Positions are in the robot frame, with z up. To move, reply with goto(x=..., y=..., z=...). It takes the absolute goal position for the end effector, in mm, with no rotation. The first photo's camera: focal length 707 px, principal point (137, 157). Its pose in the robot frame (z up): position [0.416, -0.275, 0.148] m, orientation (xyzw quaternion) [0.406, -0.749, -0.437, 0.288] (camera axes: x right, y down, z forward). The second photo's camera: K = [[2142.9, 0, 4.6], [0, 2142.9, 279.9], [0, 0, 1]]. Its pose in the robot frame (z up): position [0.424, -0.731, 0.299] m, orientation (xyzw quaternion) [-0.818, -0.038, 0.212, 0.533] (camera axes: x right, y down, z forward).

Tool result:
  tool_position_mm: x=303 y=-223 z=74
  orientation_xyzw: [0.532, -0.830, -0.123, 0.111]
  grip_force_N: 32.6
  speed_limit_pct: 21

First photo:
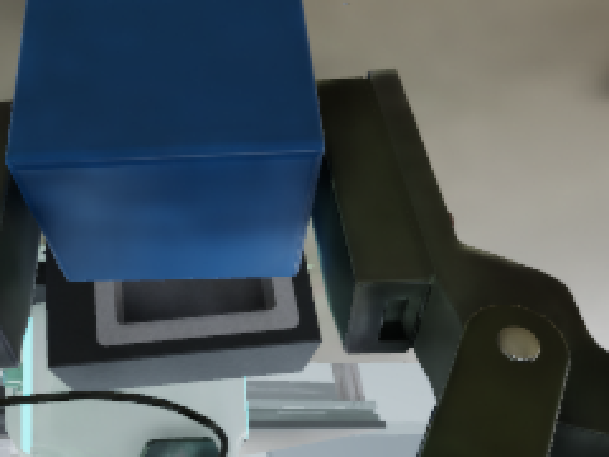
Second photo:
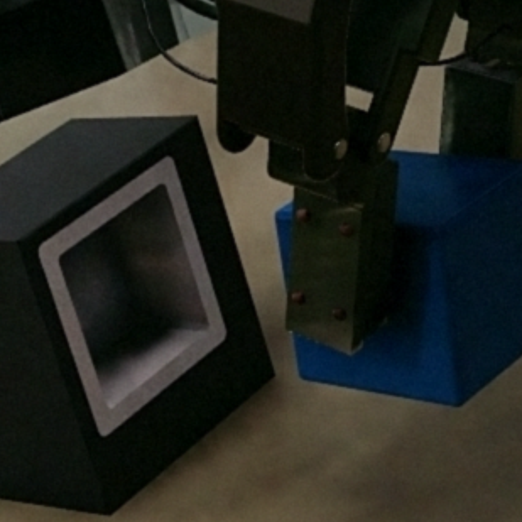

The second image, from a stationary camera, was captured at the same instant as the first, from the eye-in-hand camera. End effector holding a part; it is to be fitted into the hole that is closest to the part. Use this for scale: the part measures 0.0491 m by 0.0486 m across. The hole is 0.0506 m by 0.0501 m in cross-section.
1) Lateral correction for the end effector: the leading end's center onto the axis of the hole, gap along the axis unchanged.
goto(x=303, y=-224, z=62)
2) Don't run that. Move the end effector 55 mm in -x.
goto(x=248, y=-223, z=74)
